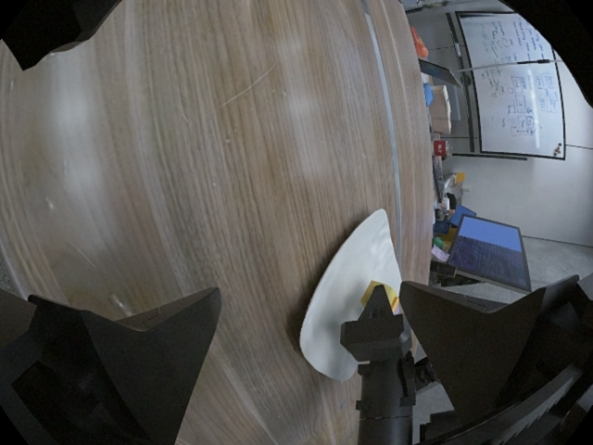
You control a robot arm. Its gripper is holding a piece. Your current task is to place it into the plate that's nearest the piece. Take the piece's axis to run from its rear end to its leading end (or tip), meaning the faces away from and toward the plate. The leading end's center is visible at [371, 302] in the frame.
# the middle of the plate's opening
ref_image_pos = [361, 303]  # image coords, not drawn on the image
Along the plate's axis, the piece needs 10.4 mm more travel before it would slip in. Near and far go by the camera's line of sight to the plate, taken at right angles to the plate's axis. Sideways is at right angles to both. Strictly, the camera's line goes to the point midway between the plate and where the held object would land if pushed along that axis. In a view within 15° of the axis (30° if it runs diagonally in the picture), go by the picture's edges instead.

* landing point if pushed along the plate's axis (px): [364, 300]
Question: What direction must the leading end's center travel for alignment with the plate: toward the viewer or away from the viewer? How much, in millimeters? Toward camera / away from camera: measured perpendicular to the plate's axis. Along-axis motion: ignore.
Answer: Can't tell exactly from this view: somewhere between 15.0 mm toward and 1.0 mm toward. I'd look again from closer, or from another side.
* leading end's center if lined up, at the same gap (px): [367, 305]
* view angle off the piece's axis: 68°
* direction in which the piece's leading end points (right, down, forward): [-0.71, -0.12, 0.70]
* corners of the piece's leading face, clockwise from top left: [371, 280], [380, 303], [370, 321], [360, 300]
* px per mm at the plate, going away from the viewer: 0.3
